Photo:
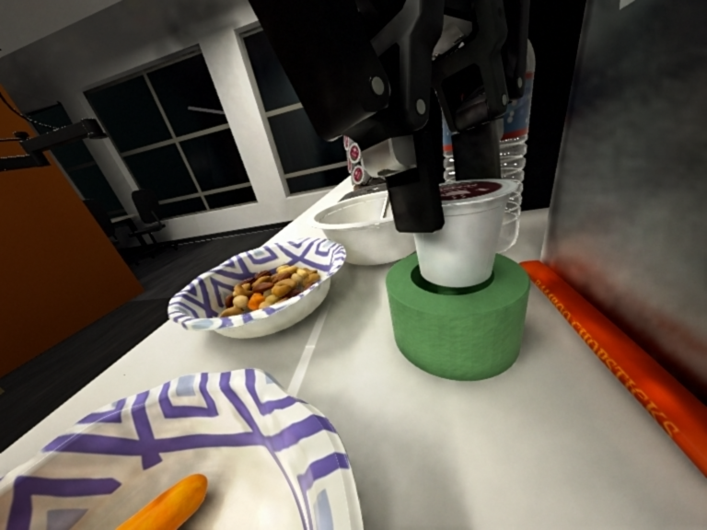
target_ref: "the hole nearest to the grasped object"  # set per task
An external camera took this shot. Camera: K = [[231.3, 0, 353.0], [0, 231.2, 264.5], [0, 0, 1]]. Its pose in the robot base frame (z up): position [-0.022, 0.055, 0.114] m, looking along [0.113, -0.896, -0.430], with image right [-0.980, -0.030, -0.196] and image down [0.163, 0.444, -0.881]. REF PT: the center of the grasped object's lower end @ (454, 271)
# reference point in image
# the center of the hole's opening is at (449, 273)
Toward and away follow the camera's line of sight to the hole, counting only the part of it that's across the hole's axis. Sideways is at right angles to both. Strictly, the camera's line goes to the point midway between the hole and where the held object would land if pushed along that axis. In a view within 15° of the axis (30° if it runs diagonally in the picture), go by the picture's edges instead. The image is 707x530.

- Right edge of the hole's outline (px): (494, 273)
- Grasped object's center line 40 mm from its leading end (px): (453, 199)
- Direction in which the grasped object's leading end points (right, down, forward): [0.19, 0.89, 0.42]
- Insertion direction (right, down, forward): [0.20, 0.88, 0.43]
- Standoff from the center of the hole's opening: 1.2 mm
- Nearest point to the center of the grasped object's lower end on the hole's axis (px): (449, 271)
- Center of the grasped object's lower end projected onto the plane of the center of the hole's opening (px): (454, 273)
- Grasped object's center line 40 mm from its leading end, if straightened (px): (453, 199)

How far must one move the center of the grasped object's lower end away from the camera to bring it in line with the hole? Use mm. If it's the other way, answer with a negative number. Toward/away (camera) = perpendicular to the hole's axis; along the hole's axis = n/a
0.1

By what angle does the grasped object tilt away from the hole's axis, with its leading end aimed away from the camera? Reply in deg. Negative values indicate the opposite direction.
-0.6

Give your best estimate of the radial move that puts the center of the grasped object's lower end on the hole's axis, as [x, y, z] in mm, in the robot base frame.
[2.1, -0.8, 0.0]

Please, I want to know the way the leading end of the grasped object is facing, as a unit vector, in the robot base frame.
[0.01, 0.01, -1.00]

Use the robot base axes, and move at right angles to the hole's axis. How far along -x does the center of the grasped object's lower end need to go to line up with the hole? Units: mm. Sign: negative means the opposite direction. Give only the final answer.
-2.1

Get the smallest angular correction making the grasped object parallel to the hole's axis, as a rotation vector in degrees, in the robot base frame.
[0, 1, 0]
